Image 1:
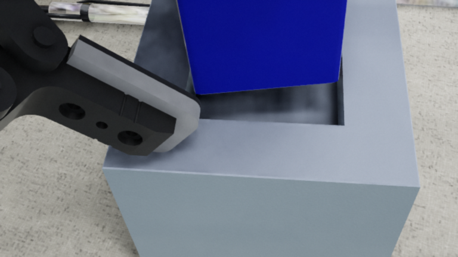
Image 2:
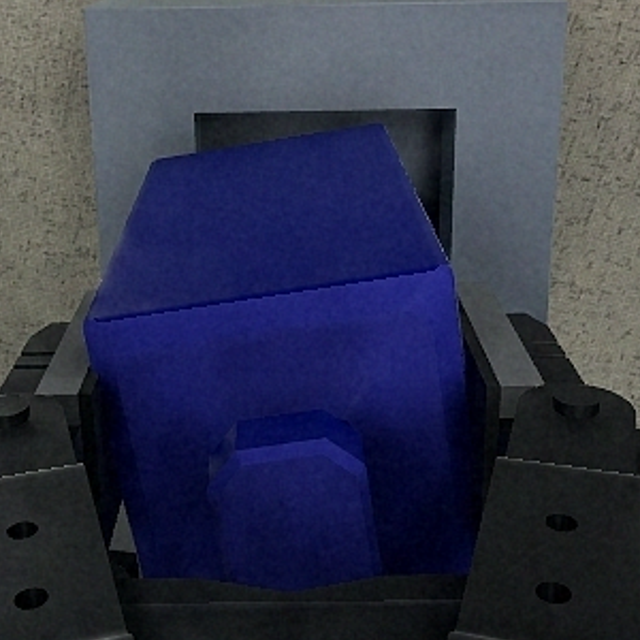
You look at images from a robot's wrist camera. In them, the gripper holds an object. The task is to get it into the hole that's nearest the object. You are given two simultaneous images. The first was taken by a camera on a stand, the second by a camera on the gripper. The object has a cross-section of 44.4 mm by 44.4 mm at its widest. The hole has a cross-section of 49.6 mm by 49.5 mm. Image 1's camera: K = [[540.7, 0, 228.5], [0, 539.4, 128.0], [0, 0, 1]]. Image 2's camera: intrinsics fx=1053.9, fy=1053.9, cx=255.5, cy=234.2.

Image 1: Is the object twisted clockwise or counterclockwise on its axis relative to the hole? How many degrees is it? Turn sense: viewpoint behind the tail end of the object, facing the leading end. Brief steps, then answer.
Across its leading end, its midline runs from (194, 47) to (327, 34)
Matched to the hole, that would run from (194, 40) to (328, 41)
So it's rolled about 8° counterclockwise
Final answer: 8 degrees counterclockwise
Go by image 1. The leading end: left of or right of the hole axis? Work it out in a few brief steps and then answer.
Leading end at (260, 41), hole at (265, 63)
Gap along the axis ≈ 2.4 mm
Pushed straight in, it lands at (260, 46)
Its miss has a component of 5.0 px left
Scale that way ≈ 3.03 px/mm
Offset = 5.0 / 3.03 = 1.7 mm
Final answer: Left
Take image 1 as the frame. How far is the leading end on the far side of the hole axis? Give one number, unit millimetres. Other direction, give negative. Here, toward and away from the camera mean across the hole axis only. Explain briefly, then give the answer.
Image 1: leading end at (260, 41), hole at (265, 63)
Image 2: leading end at (285, 251), hole at (324, 235)
Let g be the gap along the axis, d the offset away from image 1's camera, and s the offset to the right in image 1
s ≈ -1.6 mm
In image 1 it looks 7.4 mm out along the axis: 0.7 g + 0.71 d = 7.4
In image 2 it looks -8.0 mm across the axis (right is positive): -0.99 d + 0.1 s = -8.0
Solving: g = 2.5 mm, d = 7.9 mm
Final answer: 7.9
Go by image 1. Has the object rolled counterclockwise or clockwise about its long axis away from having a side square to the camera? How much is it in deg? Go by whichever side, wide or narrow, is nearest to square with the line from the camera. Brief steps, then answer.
Across its leading end, its midline runs from (194, 47) to (327, 34)
Square to the camera, that would run from (194, 45) to (328, 37)
So it's rolled about 3° counterclockwise
Final answer: 3 degrees counterclockwise
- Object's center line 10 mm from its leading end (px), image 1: (259, 17)
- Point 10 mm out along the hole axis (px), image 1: (265, 40)
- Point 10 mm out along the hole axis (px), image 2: (327, 251)
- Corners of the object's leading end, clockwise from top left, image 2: (149, 159), (384, 120), (413, 338), (193, 371)
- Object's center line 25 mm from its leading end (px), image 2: (287, 299)
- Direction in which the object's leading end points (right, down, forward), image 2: [0.01, -0.32, 0.95]
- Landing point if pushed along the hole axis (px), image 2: (285, 247)
